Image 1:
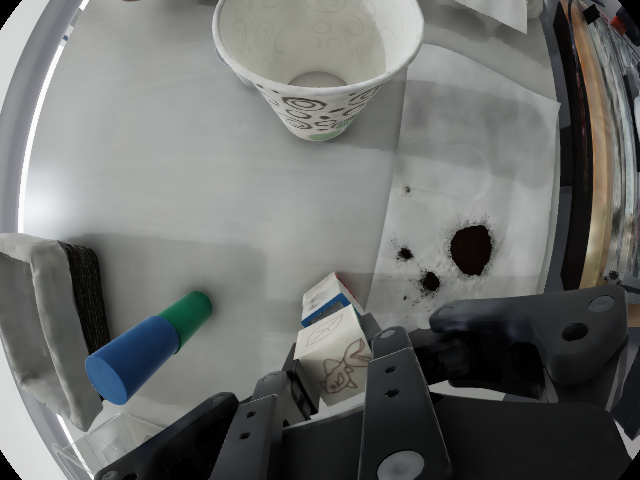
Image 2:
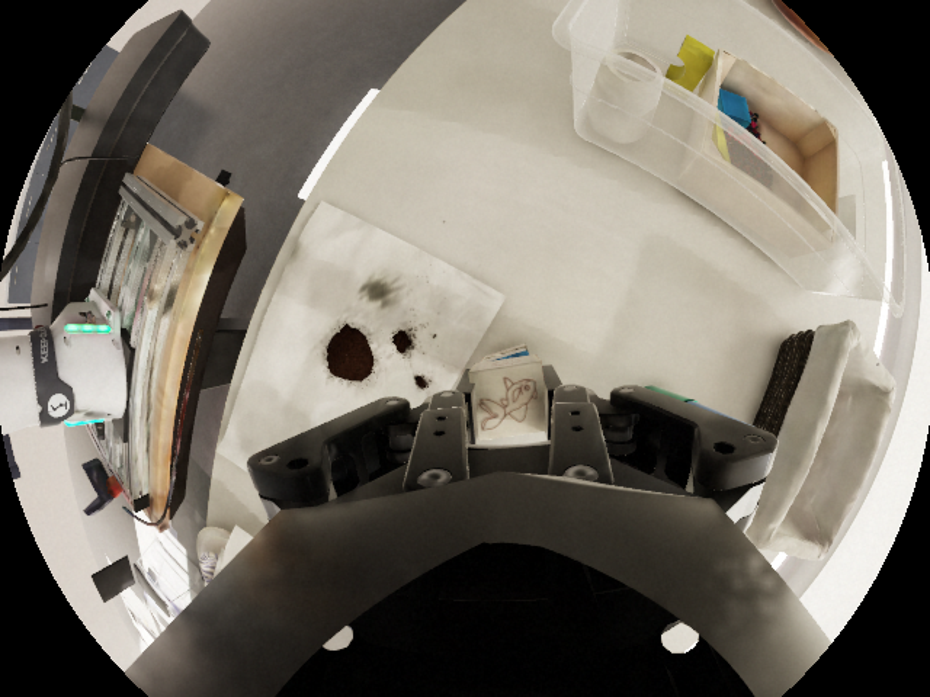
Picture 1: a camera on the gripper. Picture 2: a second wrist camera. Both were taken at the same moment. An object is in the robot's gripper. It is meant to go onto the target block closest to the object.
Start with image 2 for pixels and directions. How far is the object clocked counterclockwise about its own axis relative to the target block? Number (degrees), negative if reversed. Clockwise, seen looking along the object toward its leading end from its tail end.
-8

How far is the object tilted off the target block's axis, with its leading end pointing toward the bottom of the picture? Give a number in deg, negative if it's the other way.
-1

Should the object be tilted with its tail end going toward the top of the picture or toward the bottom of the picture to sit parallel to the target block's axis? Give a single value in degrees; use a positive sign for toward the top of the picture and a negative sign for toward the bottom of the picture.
+1

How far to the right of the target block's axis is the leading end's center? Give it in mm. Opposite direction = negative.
0.0

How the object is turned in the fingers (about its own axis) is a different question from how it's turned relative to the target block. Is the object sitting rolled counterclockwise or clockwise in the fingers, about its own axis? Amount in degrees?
Counterclockwise, 6°

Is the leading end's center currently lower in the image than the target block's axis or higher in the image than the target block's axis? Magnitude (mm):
Higher, 0.2 mm
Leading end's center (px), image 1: (338, 340)
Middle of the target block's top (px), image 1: (336, 325)
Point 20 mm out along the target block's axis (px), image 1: (339, 341)
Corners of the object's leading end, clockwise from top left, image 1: (298, 330), (351, 303), (377, 348), (327, 373)
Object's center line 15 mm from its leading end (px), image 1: (341, 354)
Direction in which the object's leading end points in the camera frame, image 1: [0.00, -0.08, 1.00]
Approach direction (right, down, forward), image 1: [-0.01, -0.10, 1.00]
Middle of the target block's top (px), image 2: (509, 382)
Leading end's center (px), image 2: (509, 388)
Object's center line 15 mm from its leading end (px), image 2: (509, 394)
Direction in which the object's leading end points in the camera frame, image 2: [0.13, -0.08, 0.99]
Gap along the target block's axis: 17.9 mm
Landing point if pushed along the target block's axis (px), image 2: (509, 382)
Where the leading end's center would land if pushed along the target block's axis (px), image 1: (336, 326)
